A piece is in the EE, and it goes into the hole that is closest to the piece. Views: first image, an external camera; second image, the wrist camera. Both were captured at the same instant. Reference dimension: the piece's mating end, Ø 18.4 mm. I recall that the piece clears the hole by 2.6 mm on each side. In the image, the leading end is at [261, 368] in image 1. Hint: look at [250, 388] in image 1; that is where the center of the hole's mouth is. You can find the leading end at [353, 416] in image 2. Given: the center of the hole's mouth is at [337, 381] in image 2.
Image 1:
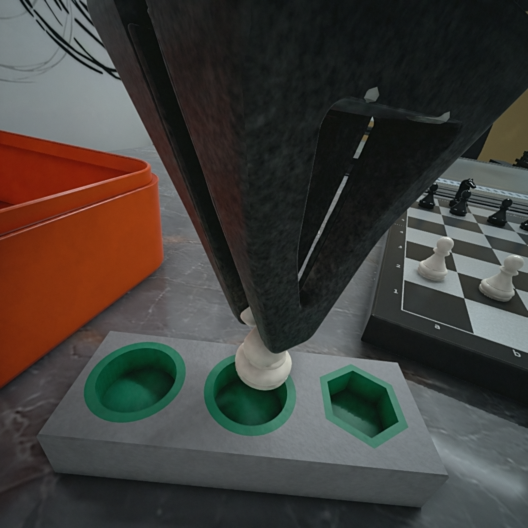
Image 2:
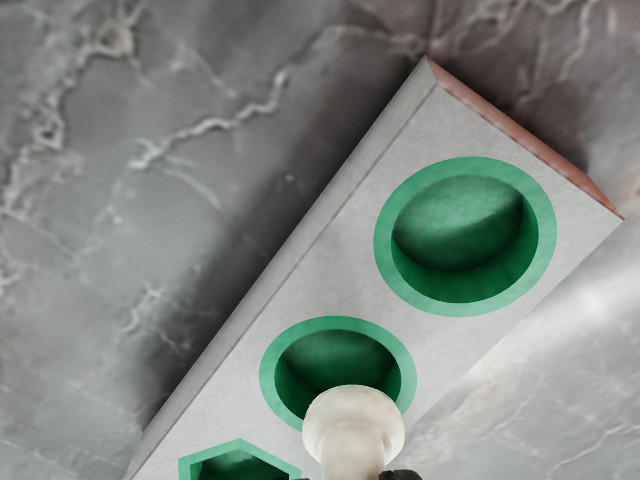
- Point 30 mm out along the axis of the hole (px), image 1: [261, 318]
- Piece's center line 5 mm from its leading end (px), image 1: [264, 357]
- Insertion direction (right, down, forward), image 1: [-0.12, 0.85, 0.51]
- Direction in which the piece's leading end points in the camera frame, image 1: [-0.17, 0.87, 0.47]
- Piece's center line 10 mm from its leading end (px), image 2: [353, 461]
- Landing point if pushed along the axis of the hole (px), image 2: [353, 405]
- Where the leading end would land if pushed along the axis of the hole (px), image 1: [260, 374]
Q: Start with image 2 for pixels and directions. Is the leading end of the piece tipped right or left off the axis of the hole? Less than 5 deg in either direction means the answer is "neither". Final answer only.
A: neither
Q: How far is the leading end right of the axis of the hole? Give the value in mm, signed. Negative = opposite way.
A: 3
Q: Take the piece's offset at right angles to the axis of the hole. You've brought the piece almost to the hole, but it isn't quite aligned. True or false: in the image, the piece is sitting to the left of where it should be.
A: False
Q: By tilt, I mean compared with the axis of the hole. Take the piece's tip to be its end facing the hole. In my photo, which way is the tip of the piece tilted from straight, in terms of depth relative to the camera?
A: Toward the camera
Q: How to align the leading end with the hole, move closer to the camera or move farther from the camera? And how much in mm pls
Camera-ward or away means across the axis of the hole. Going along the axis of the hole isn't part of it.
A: Closer, 6 mm
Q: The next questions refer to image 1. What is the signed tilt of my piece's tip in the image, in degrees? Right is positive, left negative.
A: -3°
